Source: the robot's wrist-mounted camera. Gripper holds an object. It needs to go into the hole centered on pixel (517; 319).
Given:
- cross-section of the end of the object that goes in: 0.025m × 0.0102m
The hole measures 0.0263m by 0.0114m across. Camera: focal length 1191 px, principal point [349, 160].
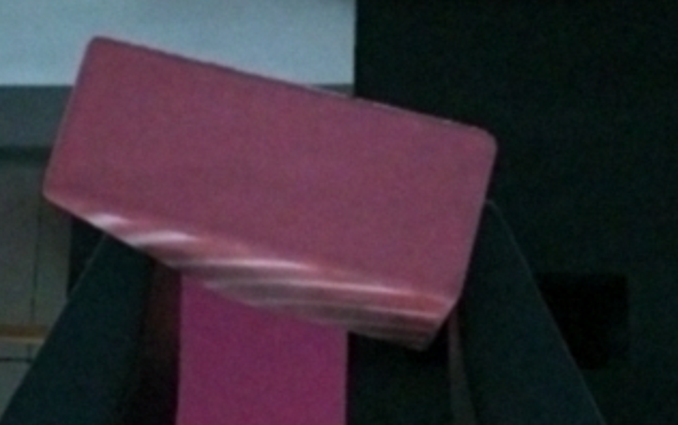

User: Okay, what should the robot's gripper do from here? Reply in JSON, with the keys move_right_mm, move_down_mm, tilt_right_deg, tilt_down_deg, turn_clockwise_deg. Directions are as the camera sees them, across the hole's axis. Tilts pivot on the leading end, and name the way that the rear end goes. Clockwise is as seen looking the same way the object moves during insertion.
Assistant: {"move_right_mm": 21.6, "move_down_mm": 4.2, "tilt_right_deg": 0, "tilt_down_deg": 0, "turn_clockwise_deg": -13}
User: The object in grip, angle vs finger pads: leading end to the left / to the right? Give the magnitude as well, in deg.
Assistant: 0.1° right
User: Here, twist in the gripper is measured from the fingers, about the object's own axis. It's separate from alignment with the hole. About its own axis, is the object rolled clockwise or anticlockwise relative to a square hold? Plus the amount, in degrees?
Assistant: 15.7° clockwise
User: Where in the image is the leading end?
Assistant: [335, 283]
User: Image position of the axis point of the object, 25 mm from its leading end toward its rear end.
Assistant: [322, 259]
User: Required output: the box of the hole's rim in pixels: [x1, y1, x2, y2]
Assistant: [406, 269, 629, 370]
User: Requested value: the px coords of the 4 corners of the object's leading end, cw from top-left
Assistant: [246, 216], [448, 268], [427, 352], [223, 297]
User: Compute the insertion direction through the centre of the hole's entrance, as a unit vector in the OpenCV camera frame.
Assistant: [0.04, 0.19, 0.98]
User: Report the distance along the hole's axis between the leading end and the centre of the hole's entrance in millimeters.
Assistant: Unclear when looking along the axis: about 0 to 5 mm. A look from the side would help.
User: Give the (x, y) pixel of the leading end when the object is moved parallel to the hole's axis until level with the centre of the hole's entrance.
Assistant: [336, 284]
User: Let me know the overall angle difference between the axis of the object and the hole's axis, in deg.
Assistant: 0.2
